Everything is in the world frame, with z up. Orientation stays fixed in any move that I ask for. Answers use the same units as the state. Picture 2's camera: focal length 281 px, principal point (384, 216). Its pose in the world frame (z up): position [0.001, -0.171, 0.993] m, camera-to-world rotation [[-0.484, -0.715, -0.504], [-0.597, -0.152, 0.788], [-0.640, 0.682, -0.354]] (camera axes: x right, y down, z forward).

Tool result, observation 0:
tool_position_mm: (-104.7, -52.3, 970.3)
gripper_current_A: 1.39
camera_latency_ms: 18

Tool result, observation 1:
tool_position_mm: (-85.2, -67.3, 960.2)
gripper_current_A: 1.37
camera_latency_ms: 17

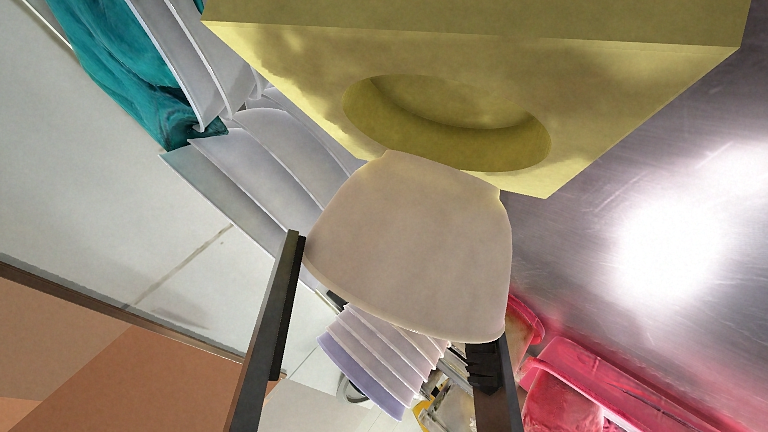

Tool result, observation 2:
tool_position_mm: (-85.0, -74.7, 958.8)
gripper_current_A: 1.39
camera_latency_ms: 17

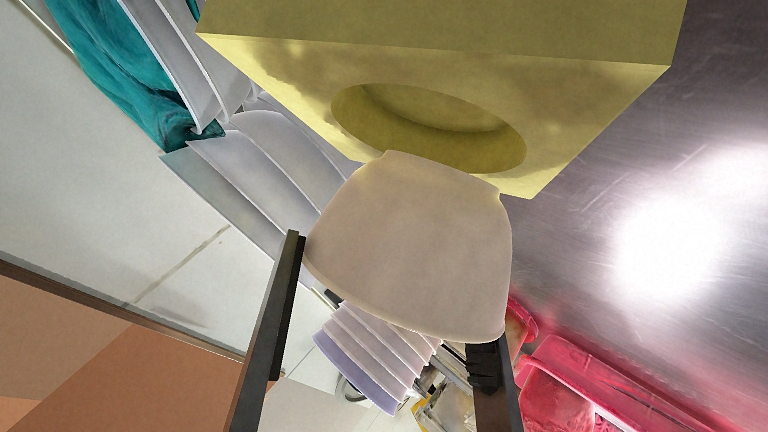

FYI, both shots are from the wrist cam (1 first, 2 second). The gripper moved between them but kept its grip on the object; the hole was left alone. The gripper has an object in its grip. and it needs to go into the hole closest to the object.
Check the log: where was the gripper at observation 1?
(-85.2, -67.3, 960.2)
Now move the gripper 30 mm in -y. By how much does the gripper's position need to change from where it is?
(0.0, -30.0, 0.0)
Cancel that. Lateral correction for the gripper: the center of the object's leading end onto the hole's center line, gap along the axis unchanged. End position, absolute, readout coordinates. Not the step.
(-76.1, -69.8, 964.3)
